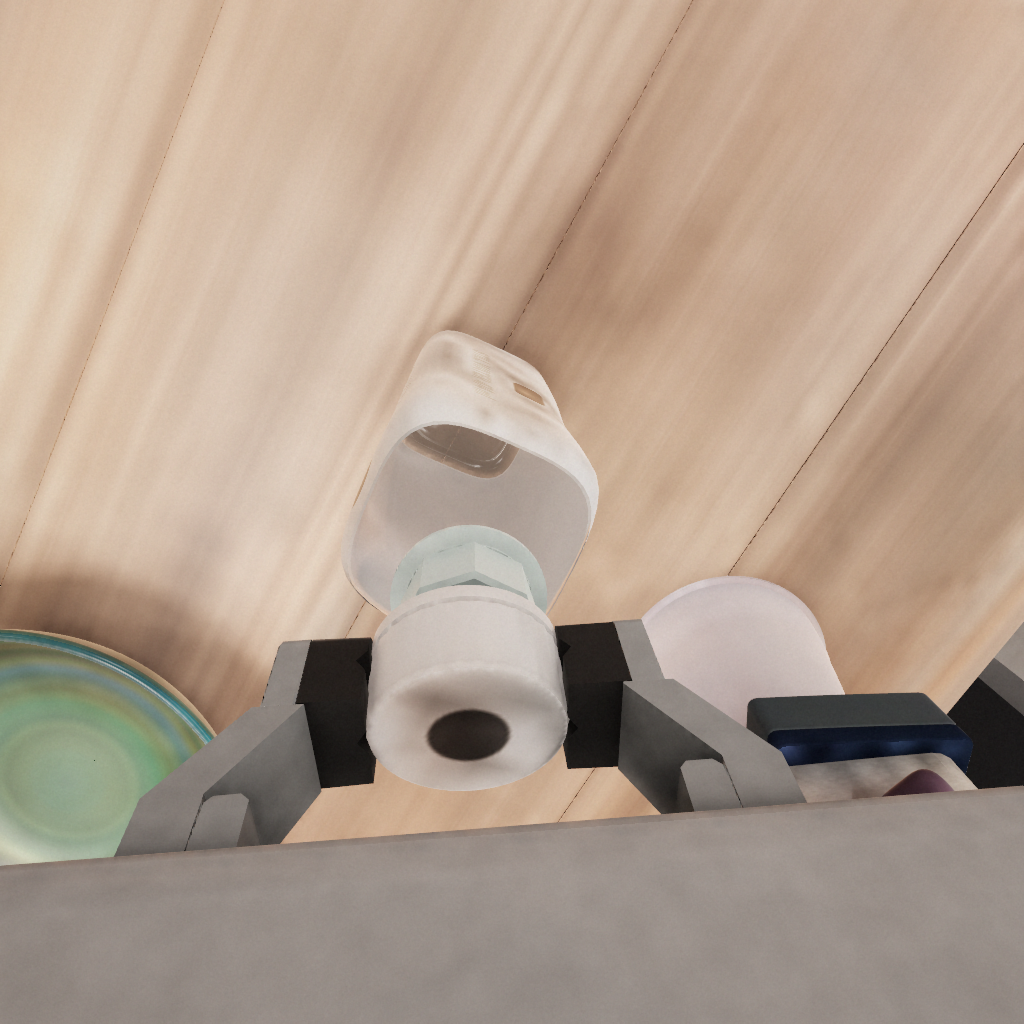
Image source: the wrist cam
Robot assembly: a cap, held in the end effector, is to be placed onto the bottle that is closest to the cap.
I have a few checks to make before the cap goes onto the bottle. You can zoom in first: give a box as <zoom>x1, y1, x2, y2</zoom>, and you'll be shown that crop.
<zoom>270, 430, 590, 750</zoom>
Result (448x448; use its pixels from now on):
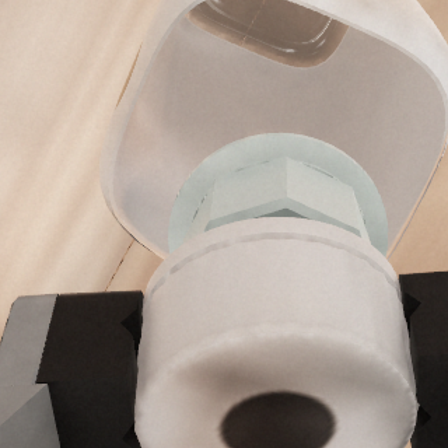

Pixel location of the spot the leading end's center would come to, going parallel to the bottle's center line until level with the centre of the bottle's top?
(273, 288)

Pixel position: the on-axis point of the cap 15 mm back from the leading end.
(277, 410)

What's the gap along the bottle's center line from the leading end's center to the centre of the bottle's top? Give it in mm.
5.1 mm

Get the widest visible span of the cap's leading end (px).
259 px

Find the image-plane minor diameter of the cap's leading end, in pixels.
176 px

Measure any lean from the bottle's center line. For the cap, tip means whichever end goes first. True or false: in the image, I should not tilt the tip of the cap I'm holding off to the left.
True

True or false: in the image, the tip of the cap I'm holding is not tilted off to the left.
False

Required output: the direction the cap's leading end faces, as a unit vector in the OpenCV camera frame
[-0.08, -0.61, 0.79]

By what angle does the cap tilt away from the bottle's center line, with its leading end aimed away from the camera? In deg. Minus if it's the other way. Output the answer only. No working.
-18

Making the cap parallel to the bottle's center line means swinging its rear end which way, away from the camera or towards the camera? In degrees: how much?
towards, 18°

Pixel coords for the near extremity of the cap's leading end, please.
(275, 213)

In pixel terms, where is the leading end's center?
(273, 309)

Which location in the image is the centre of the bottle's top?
(279, 291)

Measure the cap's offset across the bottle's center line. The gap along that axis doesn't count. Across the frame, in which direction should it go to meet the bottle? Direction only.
right

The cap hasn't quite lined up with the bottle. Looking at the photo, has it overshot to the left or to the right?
It has overshot to the left.

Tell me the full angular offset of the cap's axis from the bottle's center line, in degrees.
19°
